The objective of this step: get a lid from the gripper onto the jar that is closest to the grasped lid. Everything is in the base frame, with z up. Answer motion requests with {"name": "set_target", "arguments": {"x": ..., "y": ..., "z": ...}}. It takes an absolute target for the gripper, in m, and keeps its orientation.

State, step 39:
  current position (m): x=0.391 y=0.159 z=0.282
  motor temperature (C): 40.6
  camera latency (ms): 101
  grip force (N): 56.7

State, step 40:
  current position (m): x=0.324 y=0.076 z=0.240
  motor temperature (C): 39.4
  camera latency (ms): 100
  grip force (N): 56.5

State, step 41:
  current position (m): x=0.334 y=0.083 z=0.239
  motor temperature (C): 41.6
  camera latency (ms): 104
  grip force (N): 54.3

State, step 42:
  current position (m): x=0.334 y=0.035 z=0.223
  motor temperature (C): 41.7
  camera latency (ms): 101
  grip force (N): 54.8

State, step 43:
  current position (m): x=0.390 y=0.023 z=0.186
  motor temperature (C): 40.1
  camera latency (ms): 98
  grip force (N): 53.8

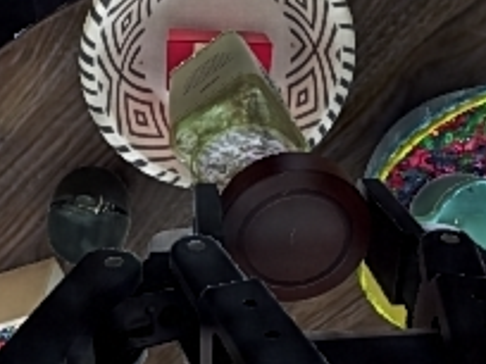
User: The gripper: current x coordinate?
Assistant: 0.390
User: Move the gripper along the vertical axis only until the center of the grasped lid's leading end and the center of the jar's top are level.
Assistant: {"name": "set_target", "arguments": {"x": 0.390, "y": 0.023, "z": 0.159}}
